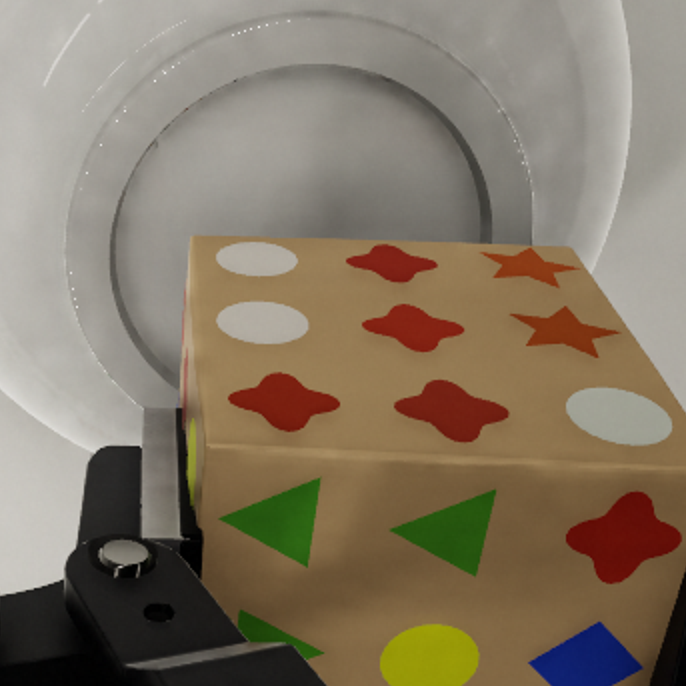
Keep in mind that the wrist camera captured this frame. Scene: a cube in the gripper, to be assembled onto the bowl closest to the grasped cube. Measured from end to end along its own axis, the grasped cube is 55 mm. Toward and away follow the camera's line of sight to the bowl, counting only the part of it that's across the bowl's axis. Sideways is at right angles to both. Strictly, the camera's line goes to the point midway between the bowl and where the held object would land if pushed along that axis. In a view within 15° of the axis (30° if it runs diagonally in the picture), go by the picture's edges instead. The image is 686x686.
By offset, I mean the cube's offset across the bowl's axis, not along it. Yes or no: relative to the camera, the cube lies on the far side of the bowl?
Yes
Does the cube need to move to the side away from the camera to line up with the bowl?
No
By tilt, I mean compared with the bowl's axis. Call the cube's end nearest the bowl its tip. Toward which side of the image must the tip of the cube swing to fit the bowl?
Left
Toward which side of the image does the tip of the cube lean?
Right
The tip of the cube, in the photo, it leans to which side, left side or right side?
right
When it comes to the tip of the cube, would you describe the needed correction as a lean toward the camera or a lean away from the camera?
Away
